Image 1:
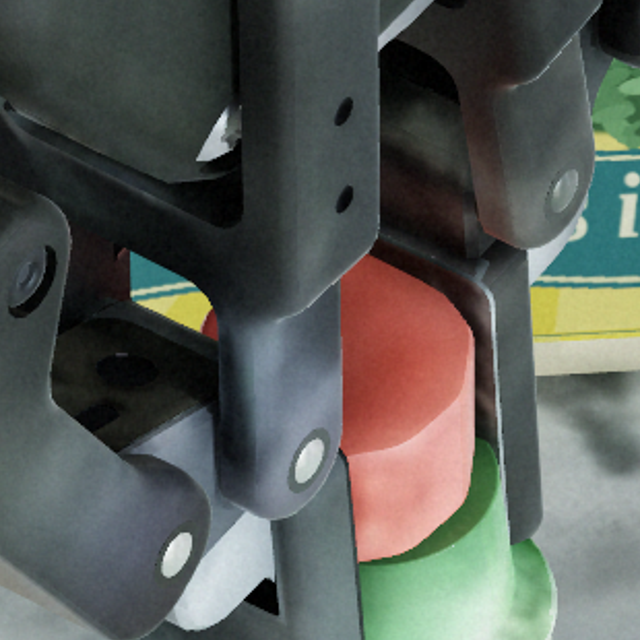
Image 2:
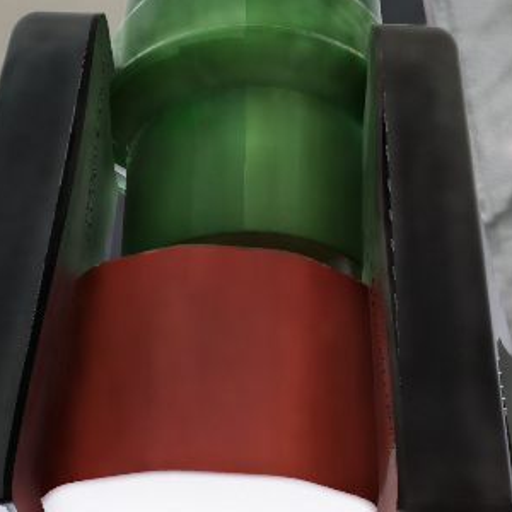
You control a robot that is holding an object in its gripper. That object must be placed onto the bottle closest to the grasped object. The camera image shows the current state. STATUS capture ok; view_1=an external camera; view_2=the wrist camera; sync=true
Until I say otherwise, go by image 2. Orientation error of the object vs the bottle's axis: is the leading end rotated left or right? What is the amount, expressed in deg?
1° right

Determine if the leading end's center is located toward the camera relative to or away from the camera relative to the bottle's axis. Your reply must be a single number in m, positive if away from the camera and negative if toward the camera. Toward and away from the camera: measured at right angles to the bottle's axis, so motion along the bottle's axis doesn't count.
-0.0030

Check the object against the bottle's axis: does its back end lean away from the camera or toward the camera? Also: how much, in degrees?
6° away
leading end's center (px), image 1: (336, 461)
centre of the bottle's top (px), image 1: (380, 480)
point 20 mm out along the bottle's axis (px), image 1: (362, 314)
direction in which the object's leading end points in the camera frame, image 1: [0.03, 0.62, 0.78]
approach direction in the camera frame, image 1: [0.10, 0.67, 0.73]
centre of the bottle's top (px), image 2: (248, 303)
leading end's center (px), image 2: (222, 313)
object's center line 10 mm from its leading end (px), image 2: (215, 454)
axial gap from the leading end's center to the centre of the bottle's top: 0.0024 m
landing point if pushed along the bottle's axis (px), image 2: (223, 283)
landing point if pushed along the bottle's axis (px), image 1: (338, 481)
